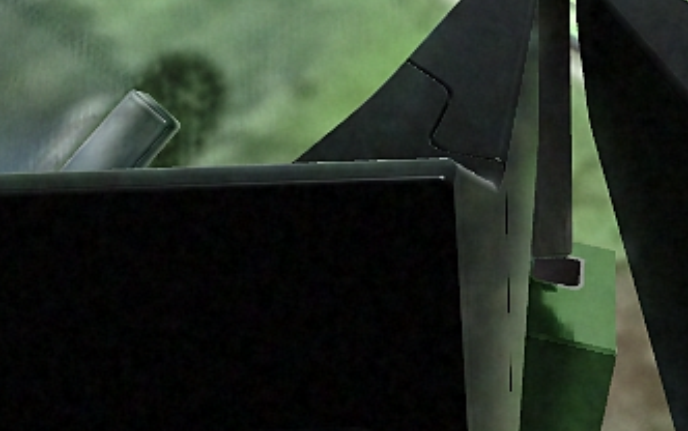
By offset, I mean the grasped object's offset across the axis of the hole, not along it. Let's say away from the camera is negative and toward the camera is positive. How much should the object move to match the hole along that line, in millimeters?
-3.8 mm

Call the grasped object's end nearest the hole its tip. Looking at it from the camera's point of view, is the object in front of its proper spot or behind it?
front

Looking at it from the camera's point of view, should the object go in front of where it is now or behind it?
behind

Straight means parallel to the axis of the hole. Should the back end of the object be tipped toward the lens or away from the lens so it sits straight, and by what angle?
Away from the lens, 2°

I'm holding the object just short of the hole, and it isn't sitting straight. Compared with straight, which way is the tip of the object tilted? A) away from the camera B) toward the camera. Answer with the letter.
A

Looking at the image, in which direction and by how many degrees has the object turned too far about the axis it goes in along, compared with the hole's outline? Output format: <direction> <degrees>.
counterclockwise 12

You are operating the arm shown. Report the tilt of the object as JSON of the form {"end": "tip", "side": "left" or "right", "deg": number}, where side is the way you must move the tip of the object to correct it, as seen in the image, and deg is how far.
{"end": "tip", "side": "left", "deg": 10}

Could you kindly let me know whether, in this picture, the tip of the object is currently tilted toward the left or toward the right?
The tip is tilted toward the right.

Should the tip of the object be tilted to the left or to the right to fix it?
The tip should be tilted to the left.

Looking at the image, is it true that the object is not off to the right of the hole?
Yes

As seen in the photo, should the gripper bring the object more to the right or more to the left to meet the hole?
It should bring it more to the right.

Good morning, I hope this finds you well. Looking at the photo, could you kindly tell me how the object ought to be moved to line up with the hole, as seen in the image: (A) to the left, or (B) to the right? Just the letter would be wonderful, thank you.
B
